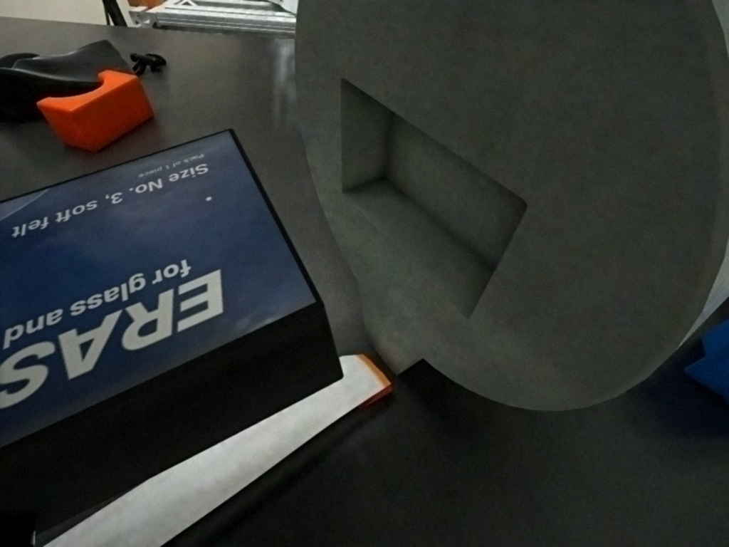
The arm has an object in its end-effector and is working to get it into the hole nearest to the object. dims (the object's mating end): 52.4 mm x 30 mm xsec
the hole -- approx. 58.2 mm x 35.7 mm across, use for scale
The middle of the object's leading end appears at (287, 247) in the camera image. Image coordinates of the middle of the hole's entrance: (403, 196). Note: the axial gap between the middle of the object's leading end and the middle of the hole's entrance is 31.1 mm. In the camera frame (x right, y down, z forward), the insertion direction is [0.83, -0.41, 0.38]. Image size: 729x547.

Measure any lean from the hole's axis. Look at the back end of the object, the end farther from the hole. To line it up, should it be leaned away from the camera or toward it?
Toward it
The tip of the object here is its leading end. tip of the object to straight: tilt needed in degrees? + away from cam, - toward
+9°
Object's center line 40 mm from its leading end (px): (83, 329)
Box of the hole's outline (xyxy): [339, 74, 529, 321]
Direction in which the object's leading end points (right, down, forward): [0.89, -0.39, 0.23]
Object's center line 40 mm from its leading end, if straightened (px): (69, 339)
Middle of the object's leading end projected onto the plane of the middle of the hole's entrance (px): (402, 199)
